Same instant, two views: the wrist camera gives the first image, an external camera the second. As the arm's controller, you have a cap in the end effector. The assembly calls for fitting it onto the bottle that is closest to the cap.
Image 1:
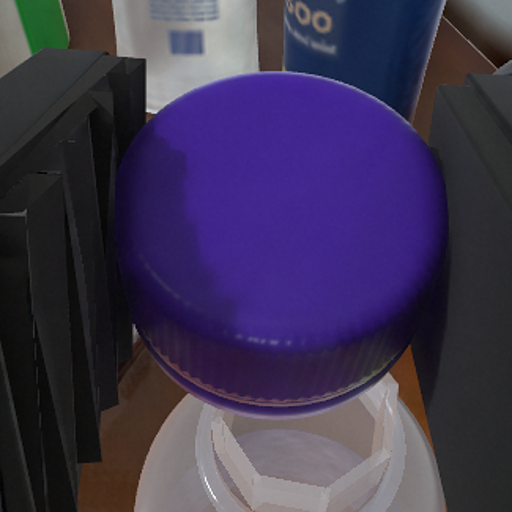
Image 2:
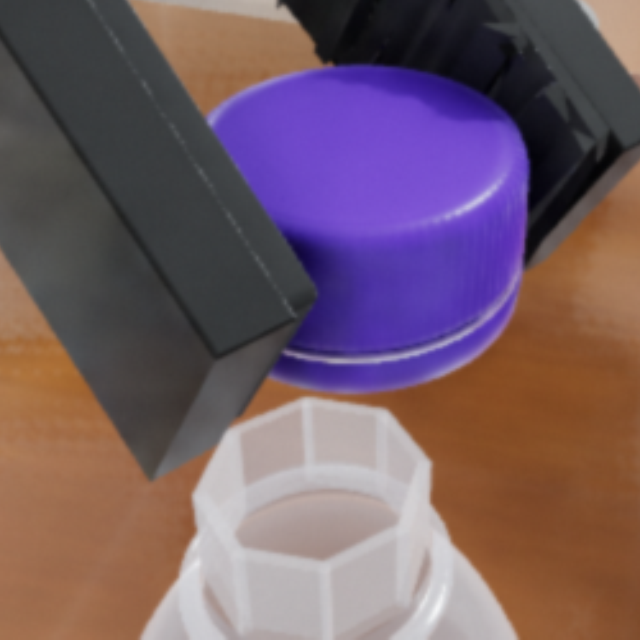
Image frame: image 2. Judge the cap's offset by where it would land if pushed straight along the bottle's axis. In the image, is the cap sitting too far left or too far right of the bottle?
Right
